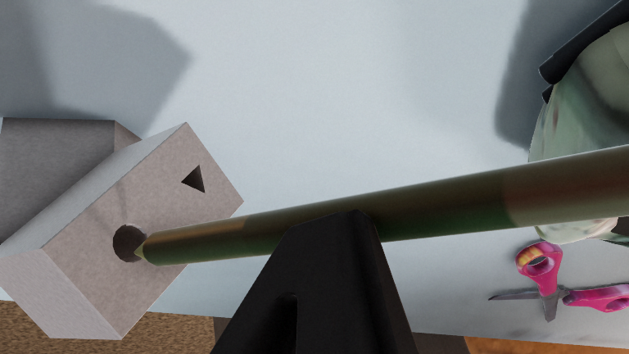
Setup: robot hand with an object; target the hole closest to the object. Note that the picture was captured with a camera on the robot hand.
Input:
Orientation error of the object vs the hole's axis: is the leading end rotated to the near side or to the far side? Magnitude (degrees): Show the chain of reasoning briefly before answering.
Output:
If it were straight, the object would be seen about 29° from end-on
It's seen about 30° from end-on
Its rear end leans 30 - 29 = 1° to the far side, so its leading end points to the near side
Answer: near side, 1 degree
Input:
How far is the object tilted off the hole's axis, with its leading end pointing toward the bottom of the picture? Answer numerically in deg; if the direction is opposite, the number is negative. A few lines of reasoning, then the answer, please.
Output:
Leading end at [135, 252]
50 mm back along its center line: [264, 233]
If it were straight, that would be at [261, 230]
The difference has a component of 3.4 px toward the bottom of the picture
At about 5.02 px/mm, that's 3.4 / 5.02 = 0.7 mm
Its rear end leans asin(0.7 / 50) = 1° that way, so its leading end points toward the top of the picture
Answer: -1
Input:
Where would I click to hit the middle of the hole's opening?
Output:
[131, 243]
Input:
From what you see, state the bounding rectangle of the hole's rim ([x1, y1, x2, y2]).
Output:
[112, 223, 148, 262]
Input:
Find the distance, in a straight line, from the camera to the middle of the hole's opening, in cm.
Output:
16.4 cm
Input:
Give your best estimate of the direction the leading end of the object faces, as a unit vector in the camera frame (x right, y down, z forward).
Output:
[-0.72, 0.16, 0.68]
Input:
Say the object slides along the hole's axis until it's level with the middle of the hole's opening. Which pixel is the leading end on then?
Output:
[130, 253]
